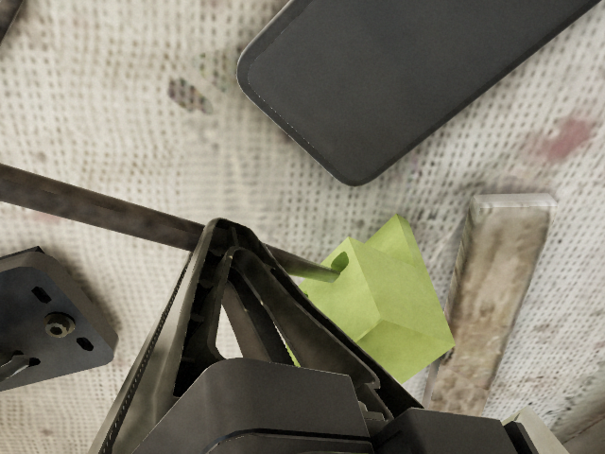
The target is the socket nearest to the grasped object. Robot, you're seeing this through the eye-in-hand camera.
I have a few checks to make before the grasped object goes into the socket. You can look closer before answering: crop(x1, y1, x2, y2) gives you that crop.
crop(260, 220, 370, 330)
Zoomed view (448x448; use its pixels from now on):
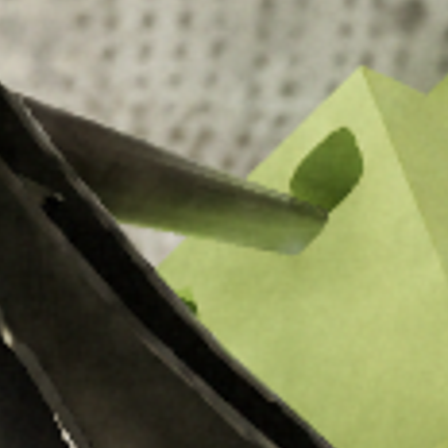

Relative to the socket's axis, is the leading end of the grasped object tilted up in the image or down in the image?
up

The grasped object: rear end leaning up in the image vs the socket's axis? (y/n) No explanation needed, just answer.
no

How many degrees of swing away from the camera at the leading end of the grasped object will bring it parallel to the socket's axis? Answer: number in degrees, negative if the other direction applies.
0

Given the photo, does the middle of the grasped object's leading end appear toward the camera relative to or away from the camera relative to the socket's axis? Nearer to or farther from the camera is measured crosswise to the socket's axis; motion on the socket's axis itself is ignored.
toward

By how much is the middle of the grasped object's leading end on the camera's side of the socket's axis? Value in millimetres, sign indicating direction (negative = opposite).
3.7

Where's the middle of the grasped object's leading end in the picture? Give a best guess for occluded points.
(309, 232)

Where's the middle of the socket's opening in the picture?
(326, 176)

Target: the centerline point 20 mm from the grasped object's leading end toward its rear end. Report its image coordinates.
(117, 178)

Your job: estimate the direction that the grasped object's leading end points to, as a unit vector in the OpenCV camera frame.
[0.79, 0.27, 0.55]

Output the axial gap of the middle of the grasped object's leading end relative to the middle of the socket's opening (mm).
2.5 mm

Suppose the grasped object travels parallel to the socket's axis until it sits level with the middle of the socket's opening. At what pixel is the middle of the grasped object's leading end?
(330, 240)

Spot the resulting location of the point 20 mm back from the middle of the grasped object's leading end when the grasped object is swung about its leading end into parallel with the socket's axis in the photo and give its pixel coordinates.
(125, 160)
